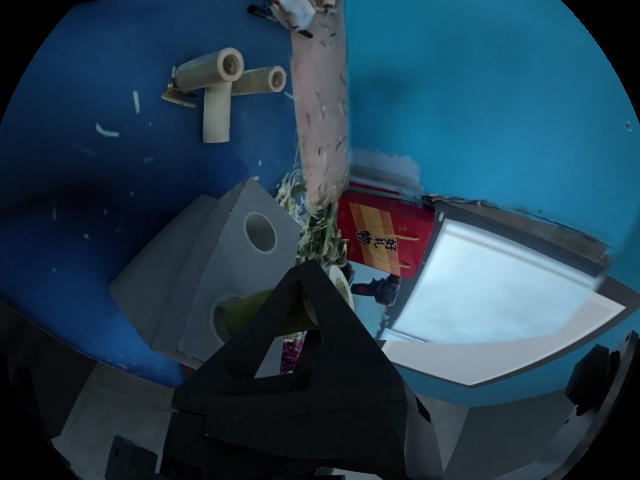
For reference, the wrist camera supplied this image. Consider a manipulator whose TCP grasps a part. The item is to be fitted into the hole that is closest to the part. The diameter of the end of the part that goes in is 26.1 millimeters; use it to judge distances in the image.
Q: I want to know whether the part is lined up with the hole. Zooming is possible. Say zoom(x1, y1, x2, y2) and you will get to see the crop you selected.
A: zoom(160, 210, 350, 400)
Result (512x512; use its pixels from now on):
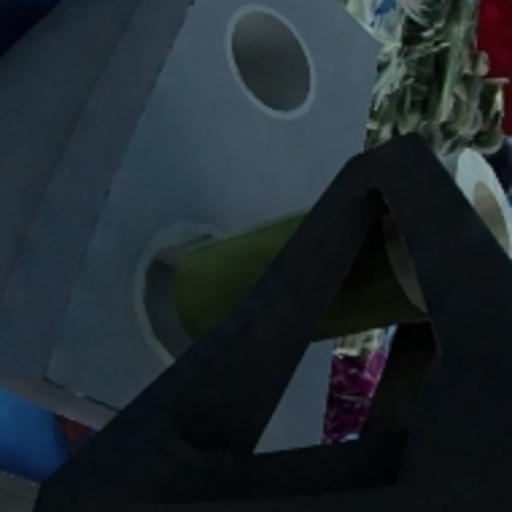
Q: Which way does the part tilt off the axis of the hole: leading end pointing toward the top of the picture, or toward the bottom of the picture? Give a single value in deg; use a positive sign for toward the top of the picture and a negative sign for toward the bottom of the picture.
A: -1
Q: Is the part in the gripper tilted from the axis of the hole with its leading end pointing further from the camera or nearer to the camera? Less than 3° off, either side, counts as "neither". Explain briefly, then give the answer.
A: If it were straight, the part would be seen about 38° from end-on
It's seen about 46° from end-on
Its rear end leans 46 - 38 = 8° further from the camera, so its leading end points nearer to the camera
Final answer: Nearer
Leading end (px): (217, 299)
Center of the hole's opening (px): (204, 301)
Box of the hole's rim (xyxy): [144, 232, 257, 371]
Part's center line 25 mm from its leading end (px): (307, 276)
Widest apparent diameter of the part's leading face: 118 px
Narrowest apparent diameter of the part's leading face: 80 px
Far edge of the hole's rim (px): (255, 290)
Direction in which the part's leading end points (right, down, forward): [-0.87, 0.36, 0.32]
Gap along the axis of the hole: 4.9 mm
